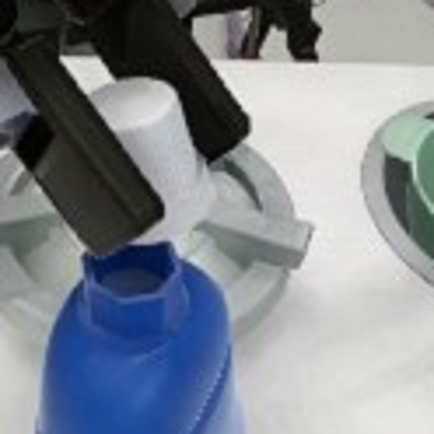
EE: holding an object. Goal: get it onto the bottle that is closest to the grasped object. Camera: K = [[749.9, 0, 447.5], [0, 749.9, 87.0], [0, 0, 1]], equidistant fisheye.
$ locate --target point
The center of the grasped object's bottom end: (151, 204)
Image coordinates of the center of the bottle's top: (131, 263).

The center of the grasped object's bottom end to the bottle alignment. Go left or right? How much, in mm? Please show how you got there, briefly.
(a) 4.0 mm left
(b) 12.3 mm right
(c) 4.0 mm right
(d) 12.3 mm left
Lower end at (151, 204), bottle at (131, 263)
Gap along the axis ≈ 5.0 mm
Pushed straight on, it lands at (151, 221)
Its miss has a component of 20.2 px right
Scale that way ≈ 4.99 px/mm
Offset = 20.2 / 4.99 = 4.0 mm
Answer: a
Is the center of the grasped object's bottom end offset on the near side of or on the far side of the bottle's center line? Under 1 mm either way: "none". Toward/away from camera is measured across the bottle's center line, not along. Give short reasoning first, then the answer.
Lower end at (151, 204), bottle at (131, 263)
Gap along the axis ≈ 5.0 mm
Pushed straight on, it lands at (151, 221)
Its miss has a component of 41.7 px to the far side
Scale that way ≈ 3.74 px/mm
Offset = 41.7 / 3.74 = 11.1 mm
Answer: Far side
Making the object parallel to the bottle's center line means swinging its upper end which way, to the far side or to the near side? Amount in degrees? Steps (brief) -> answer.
If it were straight, the object would be seen about 46° from end-on
It's seen about 54° from end-on
Its upper end leans 54 - 46 = 8° to the far side, so its lower end points to the near side
Answer: 8° to the near side
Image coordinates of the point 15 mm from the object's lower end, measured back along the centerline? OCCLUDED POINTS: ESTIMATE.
(136, 140)
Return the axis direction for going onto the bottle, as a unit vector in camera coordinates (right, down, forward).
[-0.27, 0.81, 0.52]
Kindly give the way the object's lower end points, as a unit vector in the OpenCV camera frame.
[-0.01, 0.87, 0.49]
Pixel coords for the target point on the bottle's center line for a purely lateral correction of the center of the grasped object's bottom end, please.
(131, 245)
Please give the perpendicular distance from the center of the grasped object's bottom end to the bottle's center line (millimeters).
11.9
